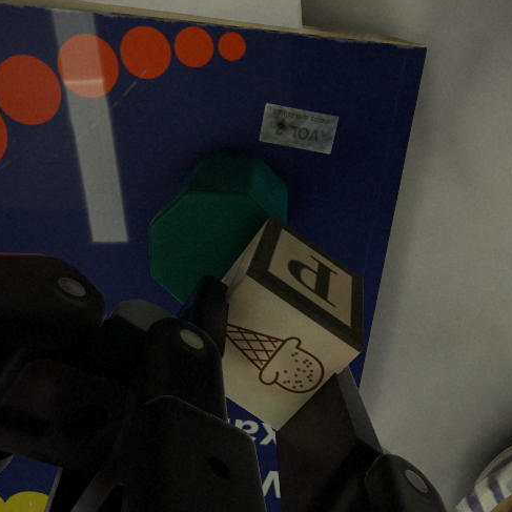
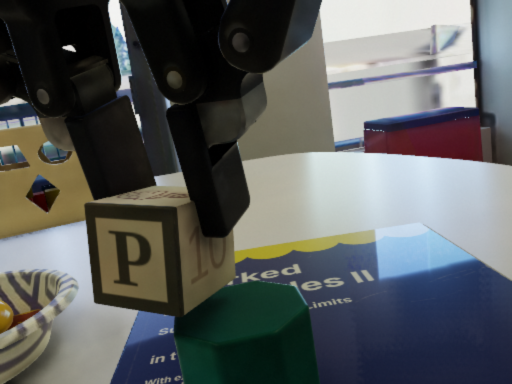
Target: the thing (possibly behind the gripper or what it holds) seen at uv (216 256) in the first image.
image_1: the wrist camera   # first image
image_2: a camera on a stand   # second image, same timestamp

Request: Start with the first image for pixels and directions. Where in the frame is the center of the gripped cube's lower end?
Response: (284, 286)
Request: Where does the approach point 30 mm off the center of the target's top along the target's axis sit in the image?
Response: (196, 316)
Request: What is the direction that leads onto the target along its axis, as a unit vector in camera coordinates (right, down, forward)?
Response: [0.06, -0.30, 0.95]
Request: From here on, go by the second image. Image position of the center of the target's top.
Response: (239, 307)
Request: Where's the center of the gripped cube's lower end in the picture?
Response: (168, 290)
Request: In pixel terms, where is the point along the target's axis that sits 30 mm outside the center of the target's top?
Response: (222, 209)
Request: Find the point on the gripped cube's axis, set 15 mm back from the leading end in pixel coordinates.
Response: (165, 241)
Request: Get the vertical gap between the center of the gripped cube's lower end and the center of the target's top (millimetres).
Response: 7.8
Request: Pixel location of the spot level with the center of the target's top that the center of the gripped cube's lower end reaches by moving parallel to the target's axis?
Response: (173, 314)
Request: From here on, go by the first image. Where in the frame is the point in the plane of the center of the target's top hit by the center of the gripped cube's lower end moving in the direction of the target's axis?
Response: (284, 272)
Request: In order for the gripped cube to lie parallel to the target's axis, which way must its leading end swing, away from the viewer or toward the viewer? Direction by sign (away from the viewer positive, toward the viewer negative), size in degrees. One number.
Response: 3
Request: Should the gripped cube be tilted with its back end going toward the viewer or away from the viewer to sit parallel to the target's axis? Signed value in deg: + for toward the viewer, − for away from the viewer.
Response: 3
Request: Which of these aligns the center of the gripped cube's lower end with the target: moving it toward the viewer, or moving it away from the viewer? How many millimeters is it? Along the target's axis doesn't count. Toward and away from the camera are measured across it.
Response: 1.2 mm toward
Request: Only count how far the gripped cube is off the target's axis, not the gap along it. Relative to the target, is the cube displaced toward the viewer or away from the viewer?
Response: Away from the viewer
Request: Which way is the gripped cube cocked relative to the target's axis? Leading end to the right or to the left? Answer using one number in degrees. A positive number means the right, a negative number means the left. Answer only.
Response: 6
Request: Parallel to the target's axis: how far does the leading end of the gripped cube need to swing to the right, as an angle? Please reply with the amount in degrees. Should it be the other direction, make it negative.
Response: -6
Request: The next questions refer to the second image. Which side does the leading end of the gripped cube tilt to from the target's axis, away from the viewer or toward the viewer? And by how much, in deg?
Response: 1° toward
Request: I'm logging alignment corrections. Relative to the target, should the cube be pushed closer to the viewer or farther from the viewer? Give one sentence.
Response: It should be pushed closer to the viewer.
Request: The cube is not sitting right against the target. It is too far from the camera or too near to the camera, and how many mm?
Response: Too far from the camera, by 4.7 mm.
